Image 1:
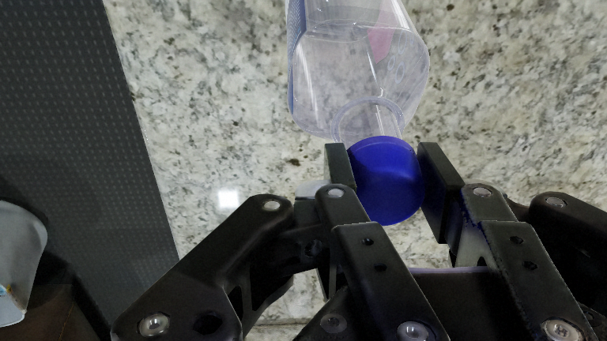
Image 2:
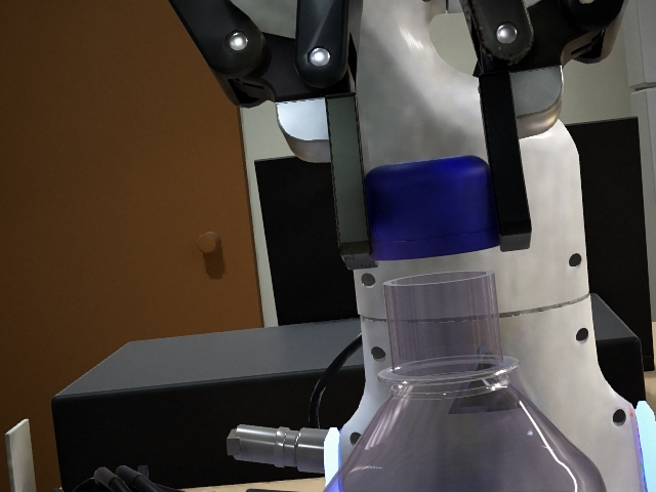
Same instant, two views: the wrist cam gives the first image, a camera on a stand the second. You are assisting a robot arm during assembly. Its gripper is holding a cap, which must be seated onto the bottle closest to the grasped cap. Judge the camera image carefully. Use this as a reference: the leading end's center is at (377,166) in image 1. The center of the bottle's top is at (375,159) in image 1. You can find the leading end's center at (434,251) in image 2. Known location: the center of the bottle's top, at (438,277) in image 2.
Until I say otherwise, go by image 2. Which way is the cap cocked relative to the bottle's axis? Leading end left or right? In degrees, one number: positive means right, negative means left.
1
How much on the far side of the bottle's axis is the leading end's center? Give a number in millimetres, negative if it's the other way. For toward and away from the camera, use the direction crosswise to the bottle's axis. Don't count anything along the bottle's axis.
1.9
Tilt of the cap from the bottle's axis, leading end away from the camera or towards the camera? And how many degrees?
0°
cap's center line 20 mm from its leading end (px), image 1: (385,203)
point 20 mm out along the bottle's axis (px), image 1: (383,195)
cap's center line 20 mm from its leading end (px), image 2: (424,163)
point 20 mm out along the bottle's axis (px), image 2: (429,189)
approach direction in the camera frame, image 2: [0.11, 0.99, 0.07]
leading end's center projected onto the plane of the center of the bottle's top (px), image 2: (437,277)
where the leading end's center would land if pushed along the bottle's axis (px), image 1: (374,156)
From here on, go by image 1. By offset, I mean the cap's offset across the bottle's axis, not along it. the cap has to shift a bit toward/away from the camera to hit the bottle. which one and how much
away, 1.9 mm
